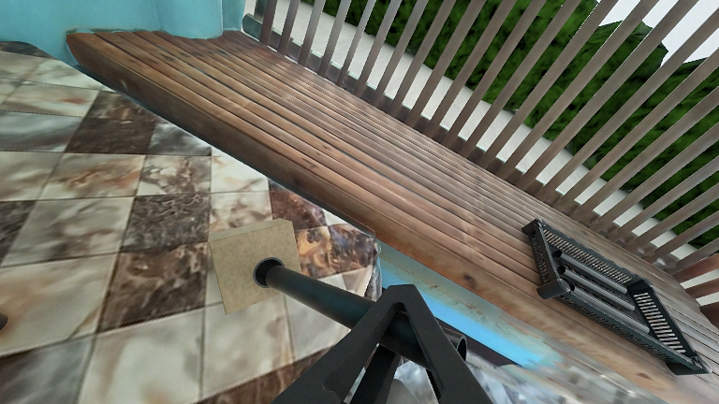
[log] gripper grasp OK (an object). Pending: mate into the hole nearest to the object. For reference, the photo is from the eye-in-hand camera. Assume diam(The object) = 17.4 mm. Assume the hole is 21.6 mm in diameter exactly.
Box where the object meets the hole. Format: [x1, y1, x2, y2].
[230, 240, 330, 340]
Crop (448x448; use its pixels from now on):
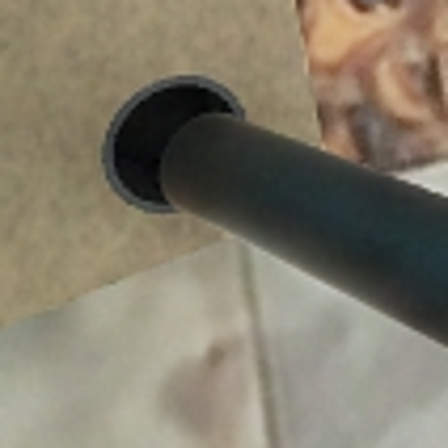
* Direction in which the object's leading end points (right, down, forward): [-0.76, -0.02, 0.65]
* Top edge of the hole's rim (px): (177, 84)
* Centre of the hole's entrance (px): (177, 144)
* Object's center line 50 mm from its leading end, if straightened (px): (292, 266)
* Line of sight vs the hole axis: 21°
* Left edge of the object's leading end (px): (158, 174)
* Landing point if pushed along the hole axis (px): (199, 153)
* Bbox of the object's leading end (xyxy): [158, 111, 250, 211]
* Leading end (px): (206, 161)
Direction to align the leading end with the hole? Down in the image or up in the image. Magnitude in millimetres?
Up, 2.4 mm
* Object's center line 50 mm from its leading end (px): (382, 239)
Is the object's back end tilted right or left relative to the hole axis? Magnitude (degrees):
Right, 16°
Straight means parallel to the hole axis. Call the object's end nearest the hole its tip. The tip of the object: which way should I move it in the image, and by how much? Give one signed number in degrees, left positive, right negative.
-16°
